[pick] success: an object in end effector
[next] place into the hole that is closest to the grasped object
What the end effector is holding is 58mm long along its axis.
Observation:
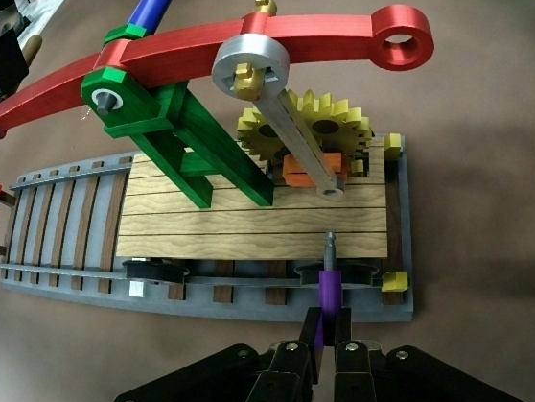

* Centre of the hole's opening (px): (330, 192)
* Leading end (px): (330, 232)
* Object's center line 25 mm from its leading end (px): (330, 281)
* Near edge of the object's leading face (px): (330, 231)
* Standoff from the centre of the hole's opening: 20.9 mm
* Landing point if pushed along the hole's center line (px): (330, 194)
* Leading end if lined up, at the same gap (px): (329, 231)
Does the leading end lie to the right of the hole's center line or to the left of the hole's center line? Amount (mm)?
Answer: 0.1 mm right
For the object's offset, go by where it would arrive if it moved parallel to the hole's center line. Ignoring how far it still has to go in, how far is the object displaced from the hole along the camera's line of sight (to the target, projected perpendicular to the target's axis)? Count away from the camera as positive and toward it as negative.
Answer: +3.1 mm
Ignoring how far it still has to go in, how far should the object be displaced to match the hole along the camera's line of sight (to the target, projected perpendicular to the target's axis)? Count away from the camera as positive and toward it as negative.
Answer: -3.1 mm
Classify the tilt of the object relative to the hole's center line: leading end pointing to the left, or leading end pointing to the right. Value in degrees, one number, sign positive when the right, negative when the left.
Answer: -0.5
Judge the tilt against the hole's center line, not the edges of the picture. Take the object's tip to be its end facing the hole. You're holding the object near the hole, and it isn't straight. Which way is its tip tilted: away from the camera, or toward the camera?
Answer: toward
